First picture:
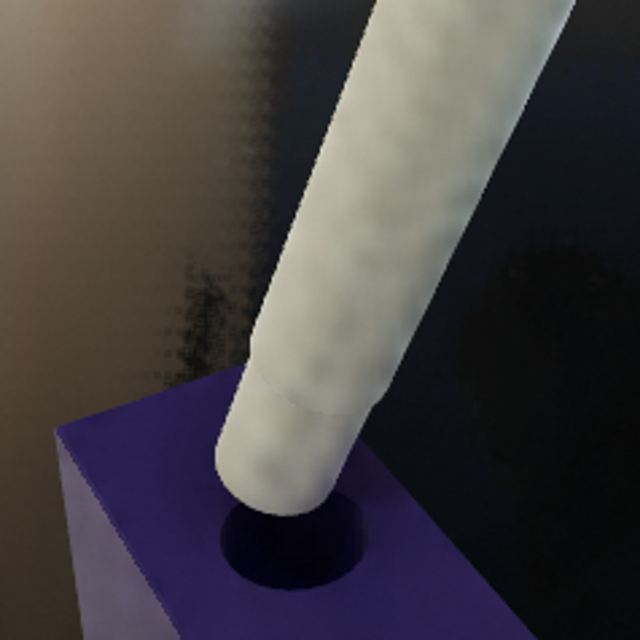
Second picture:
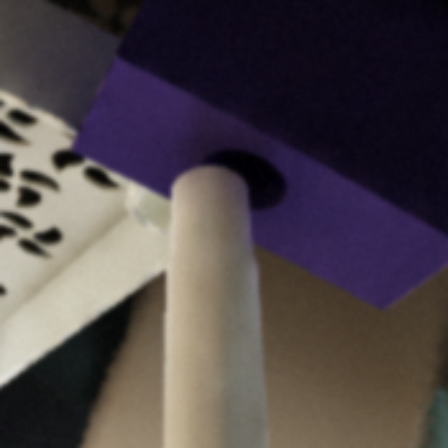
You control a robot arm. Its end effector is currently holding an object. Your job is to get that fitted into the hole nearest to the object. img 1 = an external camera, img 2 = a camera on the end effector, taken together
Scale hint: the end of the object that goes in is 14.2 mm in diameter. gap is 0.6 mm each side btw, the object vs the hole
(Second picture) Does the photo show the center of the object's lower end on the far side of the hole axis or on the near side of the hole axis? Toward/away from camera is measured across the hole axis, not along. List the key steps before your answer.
The second picture: leading end at [209, 188], hole at [243, 180]
The first picture: leading end at [272, 471], hole at [295, 534]
Let g be the gap along the axis, d the offset away from the second picture's camera, and s the offset to the right in the second picture
s ≈ -4.8 mm
In the second picture it looks 3.3 mm out along the axis: 0.79 g + 0.61 d + 0.01 s = 3.3
In the first picture it looks 6.5 mm out along the axis: 0.72 g - 0.42 d - 0.56 s = 6.5
Solving: g = 4.8 mm, d = -0.8 mm
Answer: Near side
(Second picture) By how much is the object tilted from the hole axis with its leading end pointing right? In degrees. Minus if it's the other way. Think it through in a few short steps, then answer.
Leading end at [209, 188]
30 mm back along its center line: [213, 335]
If it were straight, that would be at [151, 336]
The difference has a component of 57.7 px right
At about 6.64 px/mm, that's 57.7 / 6.64 = 8.7 mm
Its back end leans asin(8.7 / 30) = 17° that way, so its leading end points left
Answer: -17
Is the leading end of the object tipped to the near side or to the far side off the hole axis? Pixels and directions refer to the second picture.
Far side
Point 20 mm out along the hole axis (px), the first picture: [291, 382]
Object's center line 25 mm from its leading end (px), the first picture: [344, 302]
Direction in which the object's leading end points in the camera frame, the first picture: [-0.33, 0.74, 0.59]
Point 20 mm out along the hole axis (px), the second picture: [208, 272]
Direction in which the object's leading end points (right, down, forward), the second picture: [-0.02, -0.86, 0.52]
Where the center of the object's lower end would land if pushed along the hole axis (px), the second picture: [218, 167]
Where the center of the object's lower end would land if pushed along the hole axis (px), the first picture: [273, 506]
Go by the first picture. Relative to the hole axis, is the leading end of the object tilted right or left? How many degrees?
17° left
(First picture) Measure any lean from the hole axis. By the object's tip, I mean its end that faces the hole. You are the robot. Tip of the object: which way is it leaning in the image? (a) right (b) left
b
